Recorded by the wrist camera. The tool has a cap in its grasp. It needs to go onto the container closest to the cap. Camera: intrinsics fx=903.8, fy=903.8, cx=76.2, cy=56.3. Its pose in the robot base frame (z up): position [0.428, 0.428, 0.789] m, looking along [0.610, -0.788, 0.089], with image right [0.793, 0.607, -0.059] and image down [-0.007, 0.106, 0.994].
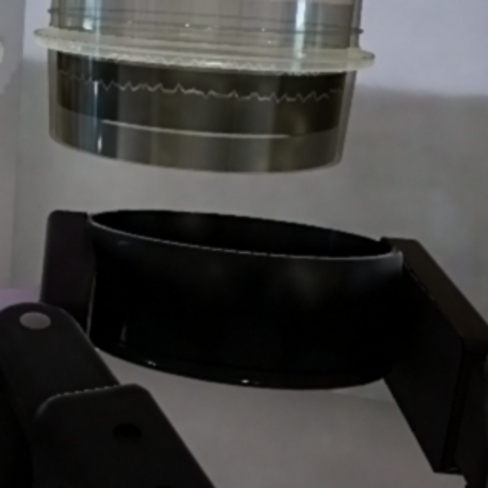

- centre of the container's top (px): [192, 142]
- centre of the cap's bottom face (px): [237, 230]
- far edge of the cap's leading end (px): [235, 214]
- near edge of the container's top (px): [185, 171]
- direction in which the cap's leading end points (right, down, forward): [0.08, -0.99, 0.06]
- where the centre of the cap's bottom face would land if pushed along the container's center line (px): [244, 140]
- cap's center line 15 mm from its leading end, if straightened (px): [231, 313]
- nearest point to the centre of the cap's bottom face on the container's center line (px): [186, 234]
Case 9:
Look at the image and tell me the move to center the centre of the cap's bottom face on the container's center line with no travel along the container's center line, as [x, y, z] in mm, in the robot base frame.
[-10.4, -2.2, 0.0]
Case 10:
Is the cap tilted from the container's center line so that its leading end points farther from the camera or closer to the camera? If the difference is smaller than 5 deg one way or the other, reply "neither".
farther
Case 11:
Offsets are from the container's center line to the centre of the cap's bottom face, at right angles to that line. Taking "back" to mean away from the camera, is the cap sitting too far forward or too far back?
too far back
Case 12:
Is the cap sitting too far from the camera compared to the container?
Yes
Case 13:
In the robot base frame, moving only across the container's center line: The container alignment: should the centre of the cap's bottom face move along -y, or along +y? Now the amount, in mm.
-y, 2 mm
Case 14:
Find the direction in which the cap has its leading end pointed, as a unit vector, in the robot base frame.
[0.11, -0.10, -0.99]
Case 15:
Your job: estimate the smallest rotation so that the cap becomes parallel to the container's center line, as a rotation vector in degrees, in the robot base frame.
[6, 6, 0]
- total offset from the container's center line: 11 mm
